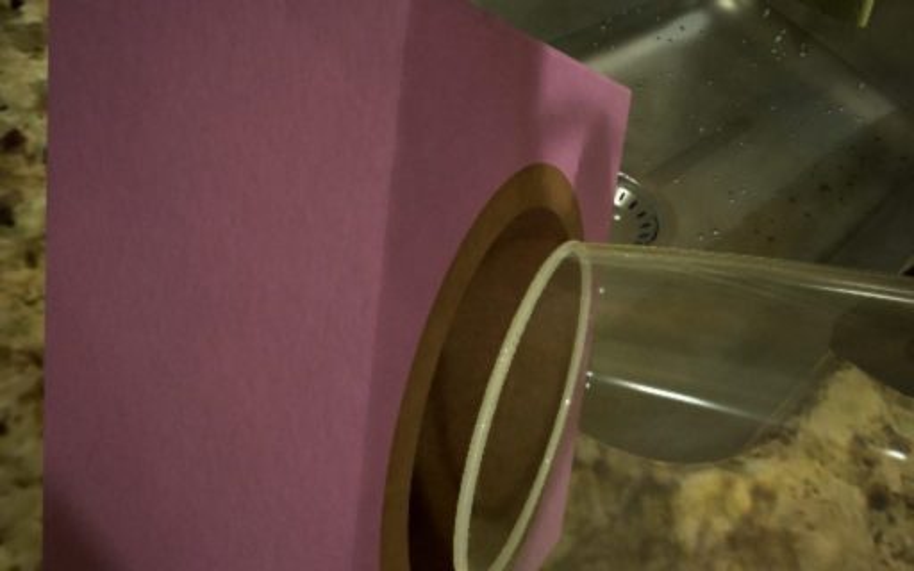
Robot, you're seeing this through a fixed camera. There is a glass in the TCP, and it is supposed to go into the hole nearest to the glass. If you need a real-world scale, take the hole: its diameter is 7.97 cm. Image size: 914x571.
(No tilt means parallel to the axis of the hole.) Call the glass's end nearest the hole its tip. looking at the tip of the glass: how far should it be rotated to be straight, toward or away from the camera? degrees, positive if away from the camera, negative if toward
+4°

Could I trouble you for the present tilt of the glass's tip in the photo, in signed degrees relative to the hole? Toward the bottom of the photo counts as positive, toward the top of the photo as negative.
-3°

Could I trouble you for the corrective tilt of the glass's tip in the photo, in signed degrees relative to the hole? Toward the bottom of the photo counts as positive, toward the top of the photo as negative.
+3°

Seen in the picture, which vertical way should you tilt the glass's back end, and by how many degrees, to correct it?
Up, 3°
